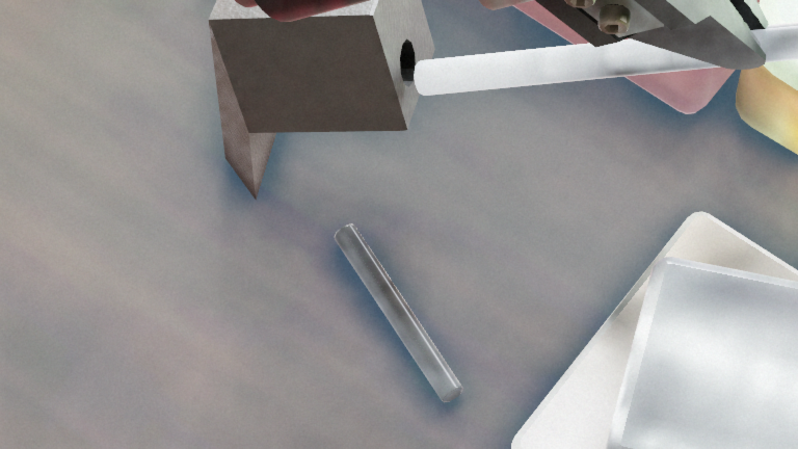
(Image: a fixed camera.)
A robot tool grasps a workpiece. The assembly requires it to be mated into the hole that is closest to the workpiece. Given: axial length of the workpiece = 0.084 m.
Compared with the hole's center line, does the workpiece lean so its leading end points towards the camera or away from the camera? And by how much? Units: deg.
2 degrees away

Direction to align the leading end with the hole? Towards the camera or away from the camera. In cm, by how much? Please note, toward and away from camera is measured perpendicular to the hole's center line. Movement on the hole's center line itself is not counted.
0.5 cm away

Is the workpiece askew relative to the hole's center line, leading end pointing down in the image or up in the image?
down

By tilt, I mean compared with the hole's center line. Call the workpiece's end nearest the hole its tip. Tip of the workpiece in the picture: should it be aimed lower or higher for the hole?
higher

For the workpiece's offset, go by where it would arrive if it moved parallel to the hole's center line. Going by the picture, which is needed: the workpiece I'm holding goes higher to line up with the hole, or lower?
higher

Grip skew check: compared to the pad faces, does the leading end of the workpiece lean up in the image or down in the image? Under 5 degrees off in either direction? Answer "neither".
neither

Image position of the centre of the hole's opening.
(407,63)

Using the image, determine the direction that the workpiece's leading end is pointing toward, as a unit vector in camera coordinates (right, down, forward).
[-0.93, 0.07, 0.36]

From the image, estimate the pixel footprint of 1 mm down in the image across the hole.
5.3

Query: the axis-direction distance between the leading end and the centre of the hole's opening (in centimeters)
0.4

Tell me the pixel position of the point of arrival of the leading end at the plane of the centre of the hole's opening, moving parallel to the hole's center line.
(399,78)

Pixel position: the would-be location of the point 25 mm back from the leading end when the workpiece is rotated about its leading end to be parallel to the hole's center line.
(548,75)

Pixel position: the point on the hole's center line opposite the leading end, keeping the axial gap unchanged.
(426,62)
